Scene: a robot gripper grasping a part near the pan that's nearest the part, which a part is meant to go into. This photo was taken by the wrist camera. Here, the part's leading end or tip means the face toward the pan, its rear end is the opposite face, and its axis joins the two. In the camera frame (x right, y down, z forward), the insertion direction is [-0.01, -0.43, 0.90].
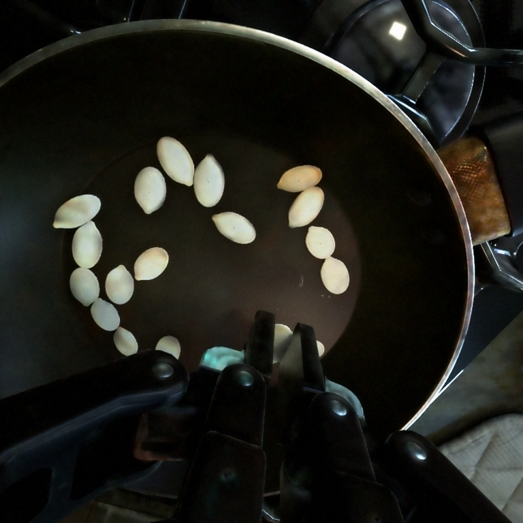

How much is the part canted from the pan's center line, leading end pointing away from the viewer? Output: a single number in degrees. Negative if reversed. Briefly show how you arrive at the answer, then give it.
If it were straight, the part would be seen about 39° from end-on
It's seen about 47° from end-on
Its rear end leans 47 - 39 = 8° away from the viewer, so its leading end points toward the viewer
Final answer: -8
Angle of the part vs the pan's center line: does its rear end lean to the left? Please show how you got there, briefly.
Leading end at (275, 341)
10 mm back along its center line: (272, 362)
If it were straight, that would be at (277, 359)
The difference has a component of 4.3 px to the left
At about 2.84 px/mm, that's 4.3 / 2.84 = 1.5 mm
Its rear end leans asin(1.5 / 10) = 9° that way, so its leading end points to the right
Final answer: yes
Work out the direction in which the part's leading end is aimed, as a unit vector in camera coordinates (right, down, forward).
[0.15, -0.55, 0.82]
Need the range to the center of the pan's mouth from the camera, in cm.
13.5 cm
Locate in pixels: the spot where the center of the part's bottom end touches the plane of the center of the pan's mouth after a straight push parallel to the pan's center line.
(275, 336)
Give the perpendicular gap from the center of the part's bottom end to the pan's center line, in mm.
27.1
